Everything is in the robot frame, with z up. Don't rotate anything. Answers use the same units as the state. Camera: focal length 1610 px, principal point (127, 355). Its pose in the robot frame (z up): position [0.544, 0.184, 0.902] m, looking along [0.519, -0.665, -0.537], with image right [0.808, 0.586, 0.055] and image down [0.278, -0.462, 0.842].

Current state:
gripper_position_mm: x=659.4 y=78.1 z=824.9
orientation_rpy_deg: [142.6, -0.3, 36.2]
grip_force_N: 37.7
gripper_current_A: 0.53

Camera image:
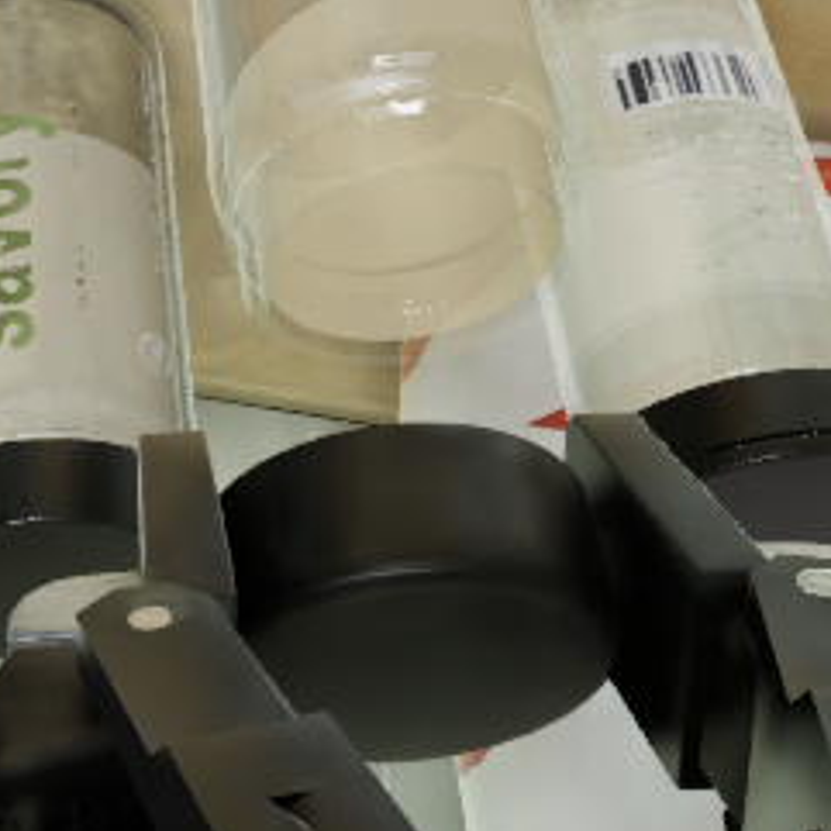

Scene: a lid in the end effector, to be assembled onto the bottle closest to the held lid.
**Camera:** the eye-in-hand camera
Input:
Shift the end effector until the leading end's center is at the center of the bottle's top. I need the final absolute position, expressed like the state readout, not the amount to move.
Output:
x=657.2 y=89.6 z=799.2
